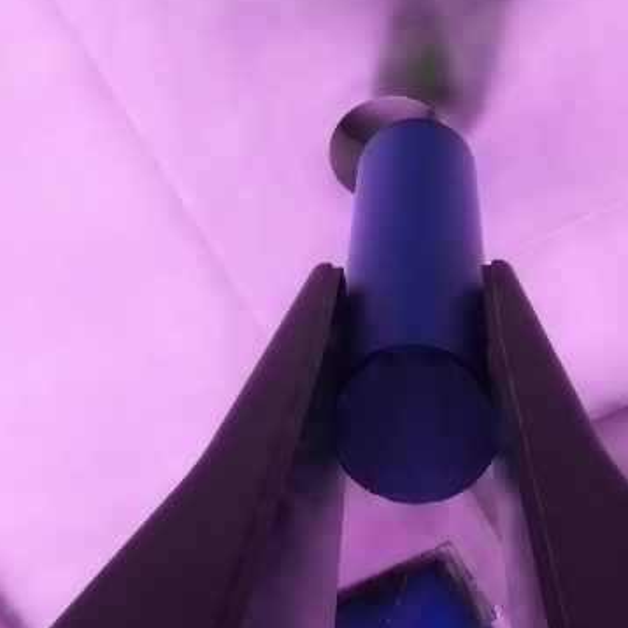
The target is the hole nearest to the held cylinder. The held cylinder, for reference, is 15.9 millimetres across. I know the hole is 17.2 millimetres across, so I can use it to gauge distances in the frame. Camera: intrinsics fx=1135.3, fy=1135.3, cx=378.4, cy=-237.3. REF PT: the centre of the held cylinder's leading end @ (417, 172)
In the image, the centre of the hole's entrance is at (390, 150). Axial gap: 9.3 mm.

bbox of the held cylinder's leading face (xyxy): [358, 116, 476, 228]
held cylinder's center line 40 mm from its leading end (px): (414, 362)
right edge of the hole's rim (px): (450, 141)
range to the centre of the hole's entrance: 17.1 cm
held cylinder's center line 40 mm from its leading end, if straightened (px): (456, 416)
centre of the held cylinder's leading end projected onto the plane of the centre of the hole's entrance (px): (410, 133)
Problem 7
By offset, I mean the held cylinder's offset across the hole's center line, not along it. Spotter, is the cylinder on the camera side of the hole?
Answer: Yes
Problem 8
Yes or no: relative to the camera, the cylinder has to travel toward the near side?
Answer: No
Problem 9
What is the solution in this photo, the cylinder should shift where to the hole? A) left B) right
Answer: A
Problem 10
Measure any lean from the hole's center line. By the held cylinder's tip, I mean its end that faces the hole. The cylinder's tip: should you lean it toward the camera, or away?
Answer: toward
